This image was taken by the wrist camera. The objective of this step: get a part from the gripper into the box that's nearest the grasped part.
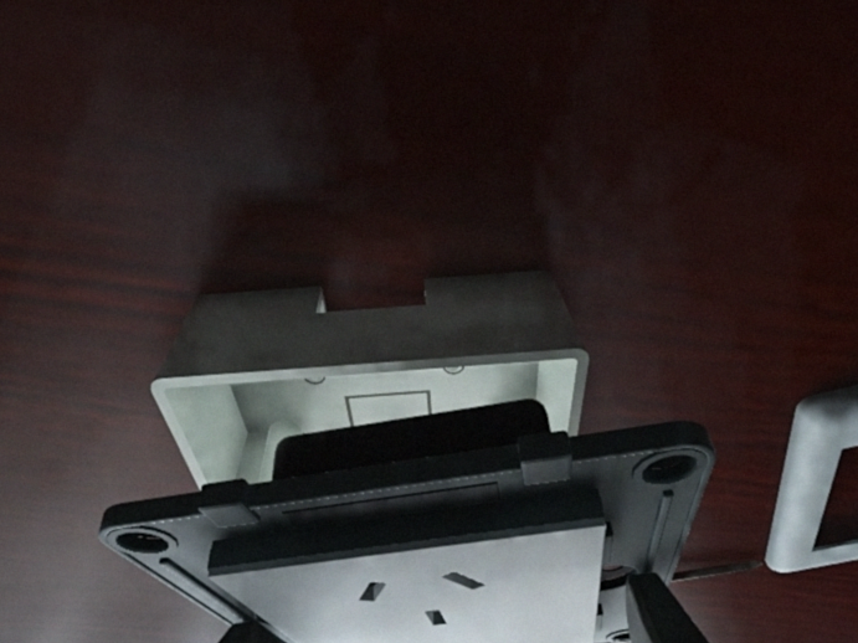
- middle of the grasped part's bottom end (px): (434, 489)
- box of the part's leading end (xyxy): [274, 389, 550, 556]
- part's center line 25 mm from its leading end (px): (441, 610)
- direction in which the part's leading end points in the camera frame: [-0.05, -0.85, 0.53]

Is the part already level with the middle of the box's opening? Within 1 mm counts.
no
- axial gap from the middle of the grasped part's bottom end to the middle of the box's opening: 17.8 mm
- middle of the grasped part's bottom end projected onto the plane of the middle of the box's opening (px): (430, 430)
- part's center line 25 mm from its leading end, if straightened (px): (441, 597)

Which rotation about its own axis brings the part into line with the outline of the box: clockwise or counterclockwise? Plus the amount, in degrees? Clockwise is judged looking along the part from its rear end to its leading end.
clockwise, 8.5°

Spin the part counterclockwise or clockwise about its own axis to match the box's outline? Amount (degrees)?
clockwise, 8.5°

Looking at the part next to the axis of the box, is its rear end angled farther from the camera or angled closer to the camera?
farther

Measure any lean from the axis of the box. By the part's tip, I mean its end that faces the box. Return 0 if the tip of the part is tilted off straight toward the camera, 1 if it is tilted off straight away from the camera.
0

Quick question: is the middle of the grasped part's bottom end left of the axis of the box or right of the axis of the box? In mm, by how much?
right, 9.5 mm

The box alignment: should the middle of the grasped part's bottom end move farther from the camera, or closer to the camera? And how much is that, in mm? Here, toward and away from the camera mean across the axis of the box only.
farther, 26.0 mm

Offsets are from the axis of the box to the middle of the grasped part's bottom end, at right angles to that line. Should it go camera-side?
No.
